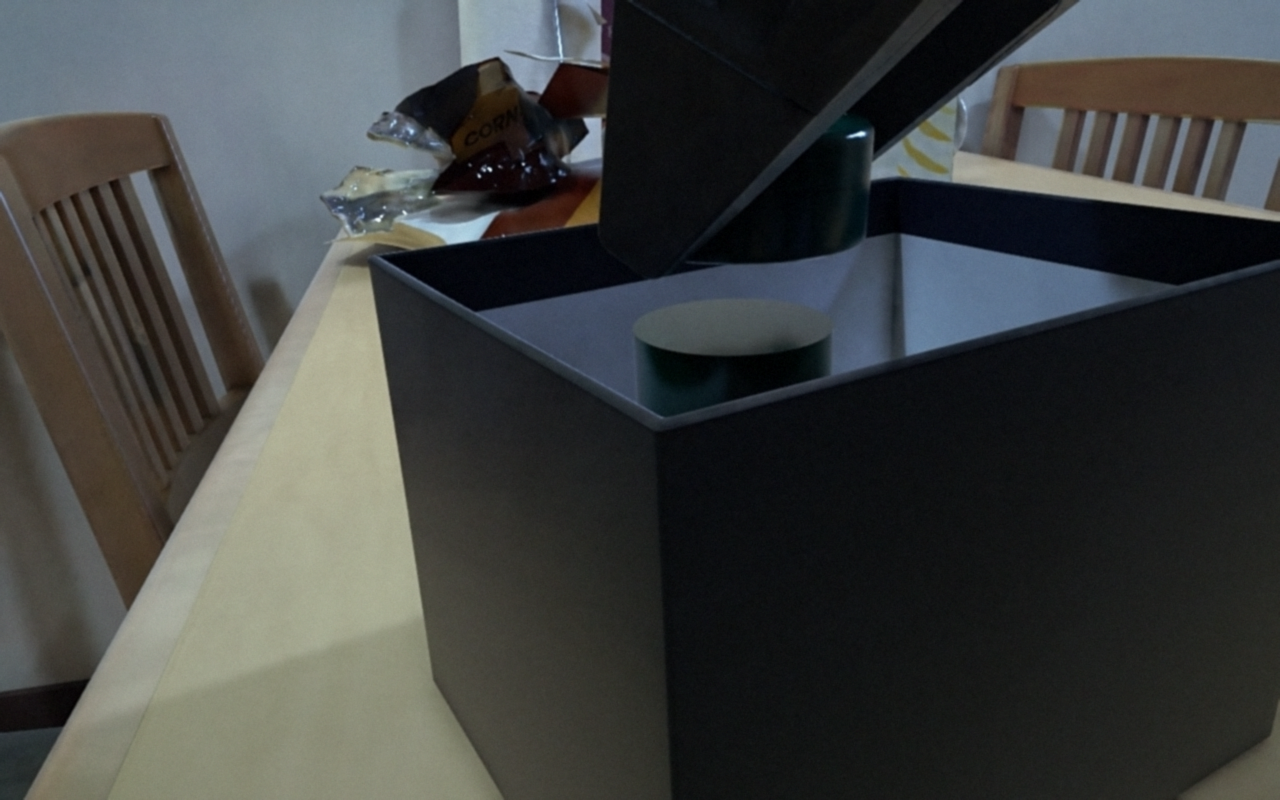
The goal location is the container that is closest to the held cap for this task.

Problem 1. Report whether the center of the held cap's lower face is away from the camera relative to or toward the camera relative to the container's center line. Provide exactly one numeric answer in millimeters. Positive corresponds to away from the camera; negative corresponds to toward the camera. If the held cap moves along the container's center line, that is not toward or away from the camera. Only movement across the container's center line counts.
+3.6

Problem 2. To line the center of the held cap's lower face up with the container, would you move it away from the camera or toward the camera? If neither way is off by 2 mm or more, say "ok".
toward

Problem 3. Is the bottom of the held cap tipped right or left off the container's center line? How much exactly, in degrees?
left, 1°

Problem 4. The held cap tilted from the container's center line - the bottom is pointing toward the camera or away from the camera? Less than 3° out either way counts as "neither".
neither

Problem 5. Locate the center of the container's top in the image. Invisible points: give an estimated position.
(732, 324)

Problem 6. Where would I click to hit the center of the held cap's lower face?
(734, 238)

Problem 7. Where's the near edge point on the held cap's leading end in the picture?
(734, 265)

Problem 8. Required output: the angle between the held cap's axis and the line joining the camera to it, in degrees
79°

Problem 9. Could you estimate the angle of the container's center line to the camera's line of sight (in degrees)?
74°

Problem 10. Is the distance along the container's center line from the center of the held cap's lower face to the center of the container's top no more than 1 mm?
no

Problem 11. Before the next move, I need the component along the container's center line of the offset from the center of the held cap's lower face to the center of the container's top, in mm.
12.7 mm

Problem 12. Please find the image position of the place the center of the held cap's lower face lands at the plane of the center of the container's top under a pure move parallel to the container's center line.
(734, 317)
